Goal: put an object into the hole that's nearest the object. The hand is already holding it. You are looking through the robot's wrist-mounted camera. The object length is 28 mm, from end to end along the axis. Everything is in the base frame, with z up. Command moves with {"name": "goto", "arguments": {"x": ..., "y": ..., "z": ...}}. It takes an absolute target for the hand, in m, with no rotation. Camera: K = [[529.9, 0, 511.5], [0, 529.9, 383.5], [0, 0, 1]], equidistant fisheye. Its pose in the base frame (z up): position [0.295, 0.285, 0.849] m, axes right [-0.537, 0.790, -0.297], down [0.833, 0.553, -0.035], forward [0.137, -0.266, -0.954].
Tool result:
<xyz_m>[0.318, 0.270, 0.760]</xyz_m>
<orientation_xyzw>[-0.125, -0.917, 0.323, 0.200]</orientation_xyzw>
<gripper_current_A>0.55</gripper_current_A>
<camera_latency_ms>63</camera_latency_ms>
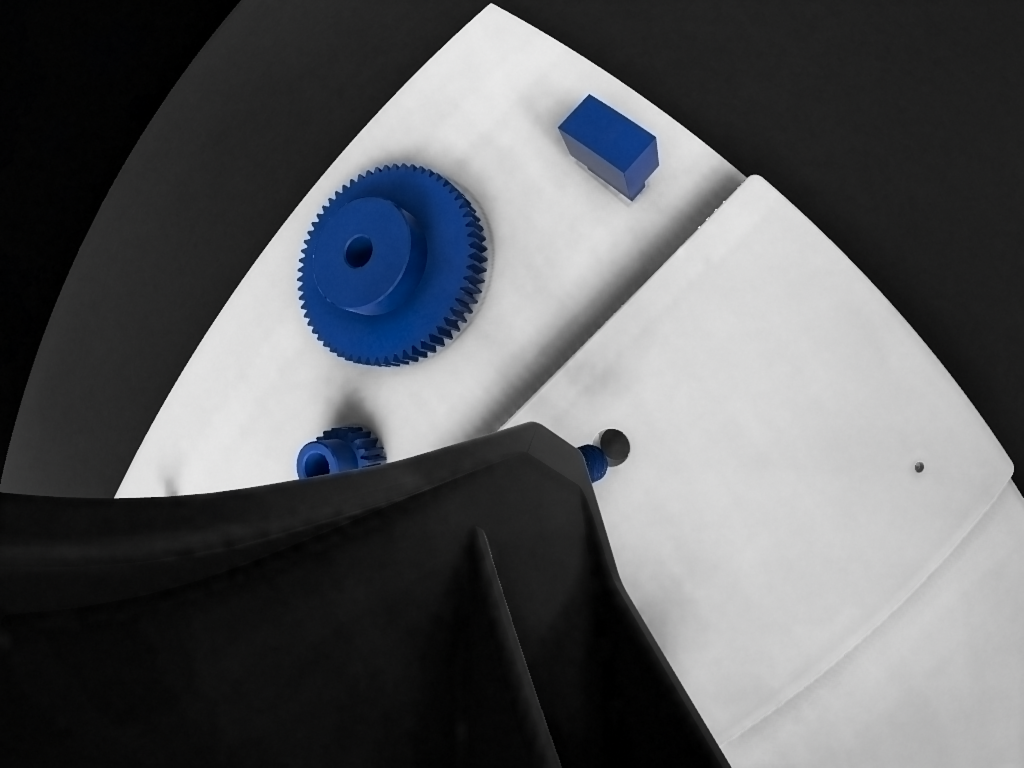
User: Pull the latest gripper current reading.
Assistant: 0.55 A
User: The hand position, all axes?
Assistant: [0.318, 0.270, 0.760]
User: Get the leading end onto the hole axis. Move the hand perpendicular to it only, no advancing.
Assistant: {"name": "goto", "arguments": {"x": 0.315, "y": 0.271, "z": 0.760}}
